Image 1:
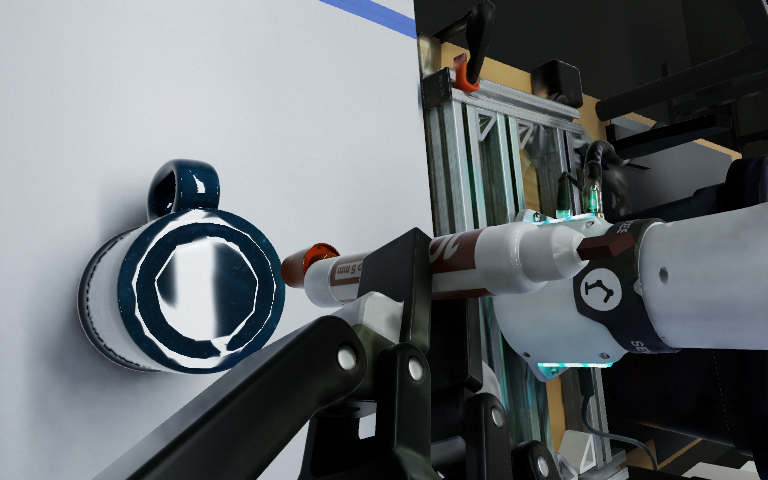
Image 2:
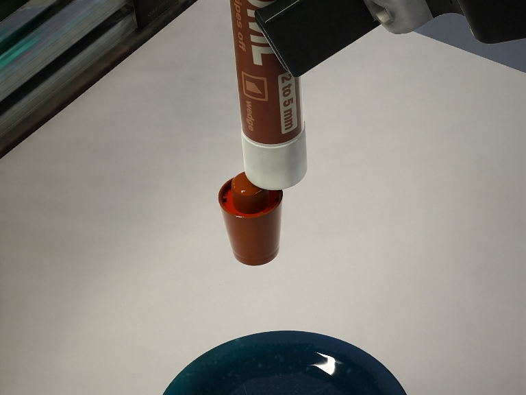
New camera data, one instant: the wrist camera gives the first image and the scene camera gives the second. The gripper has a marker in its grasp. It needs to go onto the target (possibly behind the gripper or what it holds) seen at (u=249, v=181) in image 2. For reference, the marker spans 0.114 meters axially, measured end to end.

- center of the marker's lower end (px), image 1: (324, 283)
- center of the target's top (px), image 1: (331, 265)
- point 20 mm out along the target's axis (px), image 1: (362, 259)
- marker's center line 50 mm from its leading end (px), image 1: (414, 271)
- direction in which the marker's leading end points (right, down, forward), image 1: [-0.63, 0.14, 0.77]
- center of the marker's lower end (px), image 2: (276, 168)
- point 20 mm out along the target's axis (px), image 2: (243, 128)
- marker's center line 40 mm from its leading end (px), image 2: (268, 59)
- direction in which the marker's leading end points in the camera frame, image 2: [0.06, 0.72, 0.70]
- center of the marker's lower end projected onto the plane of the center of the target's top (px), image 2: (276, 172)
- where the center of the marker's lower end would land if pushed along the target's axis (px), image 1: (322, 284)
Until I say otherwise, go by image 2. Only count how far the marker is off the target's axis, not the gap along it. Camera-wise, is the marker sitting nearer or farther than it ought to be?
farther
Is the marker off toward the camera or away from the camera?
away from the camera
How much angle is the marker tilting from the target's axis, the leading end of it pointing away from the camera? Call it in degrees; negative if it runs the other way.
1
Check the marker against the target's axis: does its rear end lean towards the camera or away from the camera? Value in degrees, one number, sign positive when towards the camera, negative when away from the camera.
1
